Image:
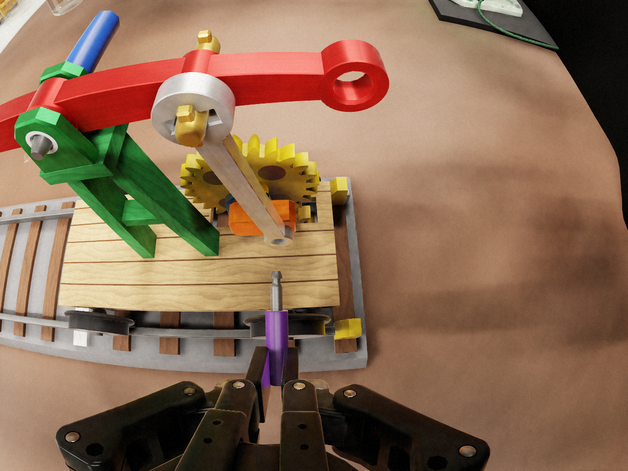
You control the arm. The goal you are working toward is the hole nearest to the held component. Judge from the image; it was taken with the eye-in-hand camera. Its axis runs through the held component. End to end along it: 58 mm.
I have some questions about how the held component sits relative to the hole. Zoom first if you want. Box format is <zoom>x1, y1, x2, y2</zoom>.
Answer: <zoom>230, 210, 360, 340</zoom>
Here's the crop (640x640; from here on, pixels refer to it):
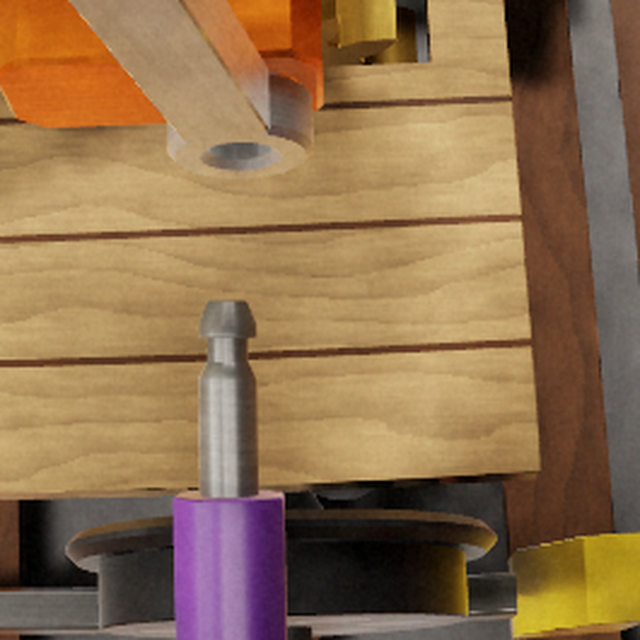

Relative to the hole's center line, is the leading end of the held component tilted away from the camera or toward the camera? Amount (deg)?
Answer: toward, 13°

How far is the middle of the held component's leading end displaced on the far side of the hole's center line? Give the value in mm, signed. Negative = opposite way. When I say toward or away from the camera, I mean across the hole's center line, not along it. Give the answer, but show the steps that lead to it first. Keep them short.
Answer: Leading end at [227, 300], hole at [240, 156]
Gap along the axis ≈ 14.2 mm
Pushed straight in, it lands at [224, 167]
Its miss has a component of 11.4 px away from the camera
Scale that way ≈ 3.2 px/mm
Offset = 11.4 / 3.2 = 3.6 mm
So: 3.6

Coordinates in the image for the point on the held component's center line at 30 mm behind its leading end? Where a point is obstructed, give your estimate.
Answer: [231, 594]

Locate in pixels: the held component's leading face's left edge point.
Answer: [201, 300]

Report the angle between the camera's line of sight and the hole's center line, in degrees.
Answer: 71°

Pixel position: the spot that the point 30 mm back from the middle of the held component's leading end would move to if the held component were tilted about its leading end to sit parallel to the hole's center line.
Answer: [236, 597]
